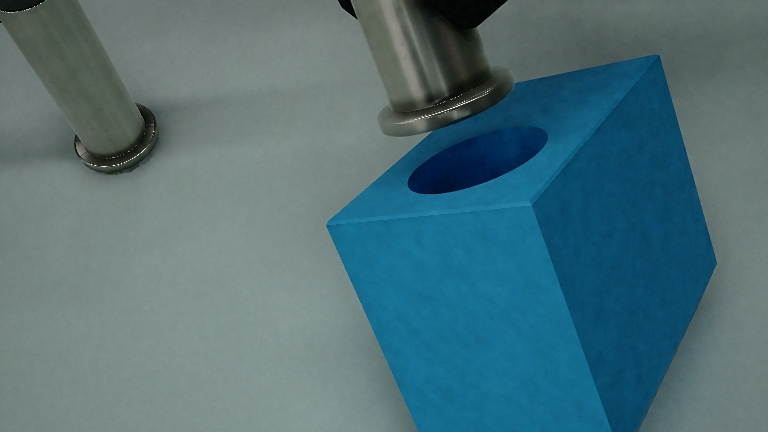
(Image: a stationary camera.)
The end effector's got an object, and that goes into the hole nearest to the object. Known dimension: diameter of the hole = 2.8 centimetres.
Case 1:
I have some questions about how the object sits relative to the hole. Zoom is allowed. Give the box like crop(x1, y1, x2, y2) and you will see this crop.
crop(300, 0, 590, 290)
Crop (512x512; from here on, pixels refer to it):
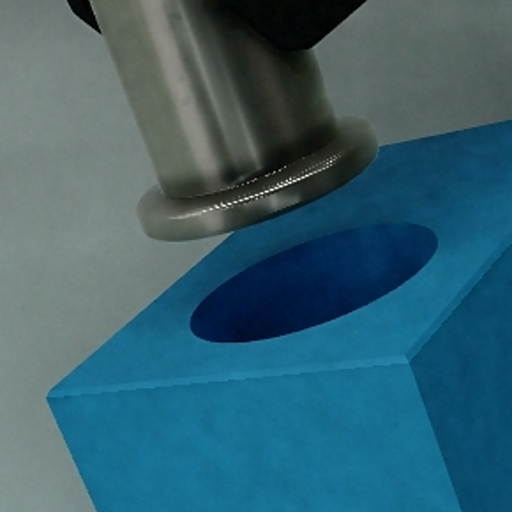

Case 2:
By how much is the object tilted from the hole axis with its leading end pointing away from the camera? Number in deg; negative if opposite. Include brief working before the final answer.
If it were straight, the object would be seen about 76° from end-on
It's seen about 77° from end-on
Its rear end leans 77 - 76 = 1° farther from the camera, so its leading end points closer to the camera
So: -1

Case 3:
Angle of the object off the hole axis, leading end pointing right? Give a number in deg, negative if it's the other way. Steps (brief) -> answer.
Leading end at (260, 191)
10 mm back along its center line: (229, 102)
If it were straight, that would be at (227, 102)
The difference has a component of 1.7 px right
At about 9.83 px/mm, that's 1.7 / 9.83 = 0.2 mm
Its rear end leans asin(0.2 / 10) = 1° that way, so its leading end points left
So: -1

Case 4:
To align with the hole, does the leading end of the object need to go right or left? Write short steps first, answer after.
Leading end at (260, 191), hole at (311, 280)
Gap along the axis ≈ 11.3 mm
Pushed straight in, it lands at (297, 288)
Its miss has a component of 16.2 px left
Scale that way ≈ 9.39 px/mm
Offset = 16.2 / 9.39 = 1.7 mm
So: Right
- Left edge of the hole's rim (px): (189, 326)
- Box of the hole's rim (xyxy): [189, 223, 437, 343]
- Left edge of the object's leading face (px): (144, 234)
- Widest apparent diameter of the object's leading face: 251 px
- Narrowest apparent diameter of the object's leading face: 58 px
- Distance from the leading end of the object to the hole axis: 1.9 mm
